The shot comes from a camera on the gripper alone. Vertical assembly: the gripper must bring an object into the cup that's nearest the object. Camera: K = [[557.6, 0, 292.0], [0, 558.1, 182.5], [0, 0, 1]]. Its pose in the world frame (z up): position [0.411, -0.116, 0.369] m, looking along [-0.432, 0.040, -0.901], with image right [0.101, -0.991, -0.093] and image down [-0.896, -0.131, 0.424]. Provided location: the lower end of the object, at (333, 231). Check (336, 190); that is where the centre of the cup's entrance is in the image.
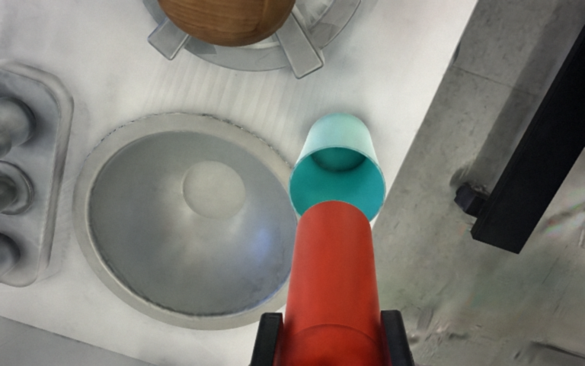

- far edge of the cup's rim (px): (334, 231)
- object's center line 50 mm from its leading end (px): (332, 300)
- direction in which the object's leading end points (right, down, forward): [0.07, -0.45, 0.89]
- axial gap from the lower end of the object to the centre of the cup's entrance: 28 mm
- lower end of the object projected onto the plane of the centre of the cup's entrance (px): (335, 203)
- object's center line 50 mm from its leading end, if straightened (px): (330, 298)
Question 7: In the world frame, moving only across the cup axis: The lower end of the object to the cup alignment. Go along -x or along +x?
+x
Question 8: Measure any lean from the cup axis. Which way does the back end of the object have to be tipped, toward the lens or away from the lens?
Toward the lens
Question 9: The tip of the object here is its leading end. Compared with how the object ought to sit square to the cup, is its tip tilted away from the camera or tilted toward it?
Toward it
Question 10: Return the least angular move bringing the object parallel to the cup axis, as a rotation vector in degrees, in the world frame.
[-1, 1, 0]
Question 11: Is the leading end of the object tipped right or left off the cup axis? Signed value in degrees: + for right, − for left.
-1.1
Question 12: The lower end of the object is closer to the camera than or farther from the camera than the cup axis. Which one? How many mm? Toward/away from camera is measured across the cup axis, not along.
farther, 7 mm
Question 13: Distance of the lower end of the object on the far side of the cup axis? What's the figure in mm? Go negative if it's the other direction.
7
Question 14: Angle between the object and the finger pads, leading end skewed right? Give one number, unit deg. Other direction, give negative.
1.5
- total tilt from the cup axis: 1.9°
